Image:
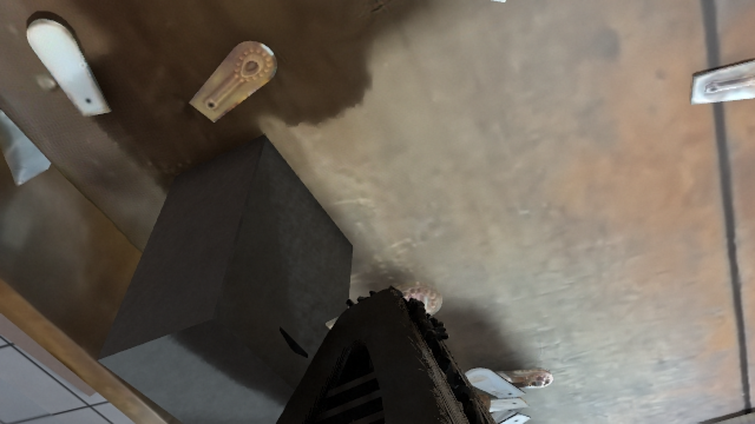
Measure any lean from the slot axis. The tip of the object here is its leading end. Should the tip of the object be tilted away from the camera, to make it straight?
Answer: No
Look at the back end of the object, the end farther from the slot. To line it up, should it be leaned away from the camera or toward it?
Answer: Away
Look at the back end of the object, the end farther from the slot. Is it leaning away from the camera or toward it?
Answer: Toward it
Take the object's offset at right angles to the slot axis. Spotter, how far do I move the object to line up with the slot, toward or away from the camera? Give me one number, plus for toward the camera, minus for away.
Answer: +2.3 mm
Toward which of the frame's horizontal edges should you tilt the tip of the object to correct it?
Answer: Toward the top edge
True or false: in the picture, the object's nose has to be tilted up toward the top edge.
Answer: True
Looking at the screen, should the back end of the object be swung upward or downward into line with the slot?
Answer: downward
